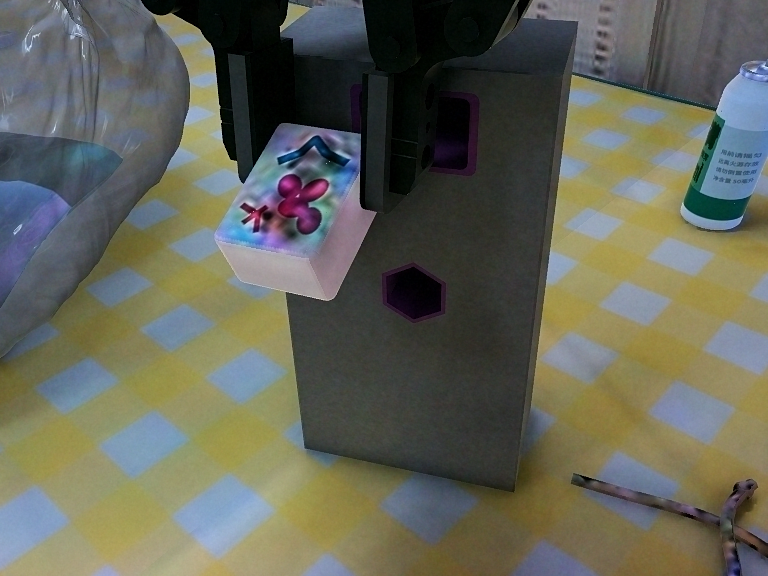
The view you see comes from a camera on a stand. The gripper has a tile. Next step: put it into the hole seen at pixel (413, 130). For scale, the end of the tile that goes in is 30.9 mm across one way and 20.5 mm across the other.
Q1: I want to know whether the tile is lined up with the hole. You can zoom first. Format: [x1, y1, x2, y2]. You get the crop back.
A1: [140, 40, 490, 390]
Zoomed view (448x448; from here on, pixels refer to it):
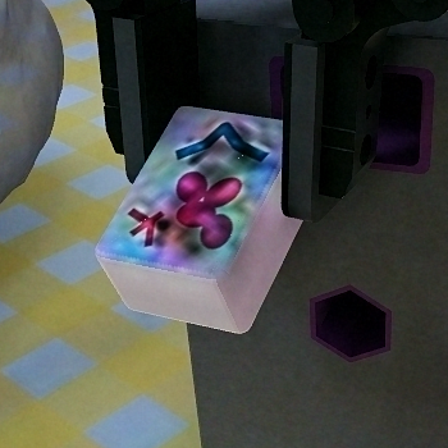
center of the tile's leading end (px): [251, 143]
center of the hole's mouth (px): [350, 115]
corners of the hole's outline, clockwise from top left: [279, 63], [423, 75], [418, 167], [283, 152]
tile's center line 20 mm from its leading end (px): [213, 211]
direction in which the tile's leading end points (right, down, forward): [0.37, -0.80, 0.47]
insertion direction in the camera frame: [0.28, -0.56, 0.78]
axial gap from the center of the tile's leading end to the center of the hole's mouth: 9 mm
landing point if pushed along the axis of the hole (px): [265, 126]
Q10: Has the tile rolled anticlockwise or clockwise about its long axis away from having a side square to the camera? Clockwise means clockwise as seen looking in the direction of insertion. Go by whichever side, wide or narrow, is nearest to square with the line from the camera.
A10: anticlockwise
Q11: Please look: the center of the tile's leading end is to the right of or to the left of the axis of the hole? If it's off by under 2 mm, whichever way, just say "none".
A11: left
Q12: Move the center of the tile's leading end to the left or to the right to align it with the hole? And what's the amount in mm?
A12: 20 mm right
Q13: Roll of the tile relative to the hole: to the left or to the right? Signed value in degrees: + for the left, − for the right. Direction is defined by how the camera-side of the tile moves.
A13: +3
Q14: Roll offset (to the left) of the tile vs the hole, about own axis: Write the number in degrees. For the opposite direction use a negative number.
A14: +3
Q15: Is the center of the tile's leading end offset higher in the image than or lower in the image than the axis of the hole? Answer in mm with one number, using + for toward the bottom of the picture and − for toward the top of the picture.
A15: +5
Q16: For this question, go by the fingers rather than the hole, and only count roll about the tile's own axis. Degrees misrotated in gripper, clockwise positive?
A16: -3°
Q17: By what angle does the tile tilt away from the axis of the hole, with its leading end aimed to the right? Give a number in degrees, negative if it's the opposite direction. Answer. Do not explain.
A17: +7
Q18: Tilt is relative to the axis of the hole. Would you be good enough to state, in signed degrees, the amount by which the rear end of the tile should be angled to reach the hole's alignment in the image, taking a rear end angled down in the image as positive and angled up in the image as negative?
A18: -22°
